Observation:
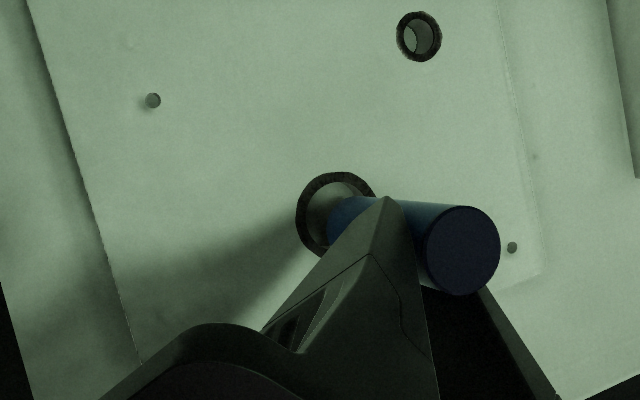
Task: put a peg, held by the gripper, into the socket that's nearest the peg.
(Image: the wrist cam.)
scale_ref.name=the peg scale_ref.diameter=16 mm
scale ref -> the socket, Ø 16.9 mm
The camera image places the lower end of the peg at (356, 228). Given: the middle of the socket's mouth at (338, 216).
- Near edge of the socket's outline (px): (307, 206)
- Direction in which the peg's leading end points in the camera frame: [-0.33, -0.04, 0.94]
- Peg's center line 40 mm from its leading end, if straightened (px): (436, 255)

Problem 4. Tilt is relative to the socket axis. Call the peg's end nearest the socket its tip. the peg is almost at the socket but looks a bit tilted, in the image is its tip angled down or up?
its tip is angled down.

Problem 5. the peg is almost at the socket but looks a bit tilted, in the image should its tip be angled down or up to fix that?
its tip should be angled up.
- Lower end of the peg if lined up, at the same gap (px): (341, 217)
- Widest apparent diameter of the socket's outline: 69 px
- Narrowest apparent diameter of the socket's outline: 64 px
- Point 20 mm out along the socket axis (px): (371, 226)

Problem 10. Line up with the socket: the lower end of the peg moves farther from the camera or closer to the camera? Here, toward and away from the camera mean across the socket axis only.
Closer

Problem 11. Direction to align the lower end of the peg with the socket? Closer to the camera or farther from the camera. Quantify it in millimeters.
Closer, 4.5 mm
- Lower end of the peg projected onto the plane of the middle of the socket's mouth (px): (352, 227)
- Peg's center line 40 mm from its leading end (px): (437, 245)
